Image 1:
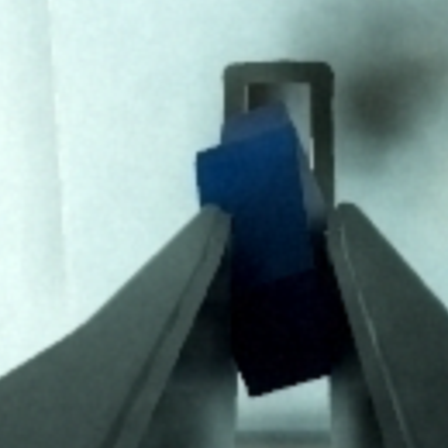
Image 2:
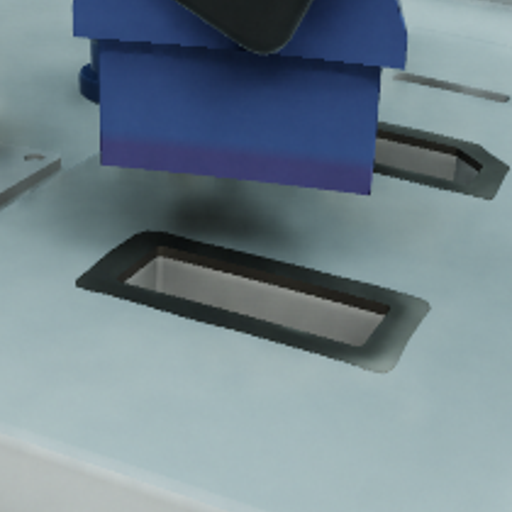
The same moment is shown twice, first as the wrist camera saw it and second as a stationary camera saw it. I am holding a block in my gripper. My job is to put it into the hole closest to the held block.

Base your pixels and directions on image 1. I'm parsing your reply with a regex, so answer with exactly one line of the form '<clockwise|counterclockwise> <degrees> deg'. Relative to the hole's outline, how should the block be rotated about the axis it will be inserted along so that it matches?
clockwise 19 deg

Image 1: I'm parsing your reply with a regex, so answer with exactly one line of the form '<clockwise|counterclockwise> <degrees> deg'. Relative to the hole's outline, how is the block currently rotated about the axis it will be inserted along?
counterclockwise 19 deg

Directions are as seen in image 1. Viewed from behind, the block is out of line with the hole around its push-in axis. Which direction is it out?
Counterclockwise

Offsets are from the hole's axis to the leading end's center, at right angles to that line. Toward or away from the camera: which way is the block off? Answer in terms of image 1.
Toward the camera

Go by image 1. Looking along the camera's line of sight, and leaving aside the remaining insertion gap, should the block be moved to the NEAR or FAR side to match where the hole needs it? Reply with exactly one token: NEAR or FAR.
FAR

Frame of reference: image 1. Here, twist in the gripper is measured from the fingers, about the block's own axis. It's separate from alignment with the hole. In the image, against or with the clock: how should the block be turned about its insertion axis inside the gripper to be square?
with the clock

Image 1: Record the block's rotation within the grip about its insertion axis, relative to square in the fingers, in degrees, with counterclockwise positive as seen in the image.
+19°

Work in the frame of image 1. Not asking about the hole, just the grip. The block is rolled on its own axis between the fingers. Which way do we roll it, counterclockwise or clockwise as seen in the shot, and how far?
Clockwise, 19°
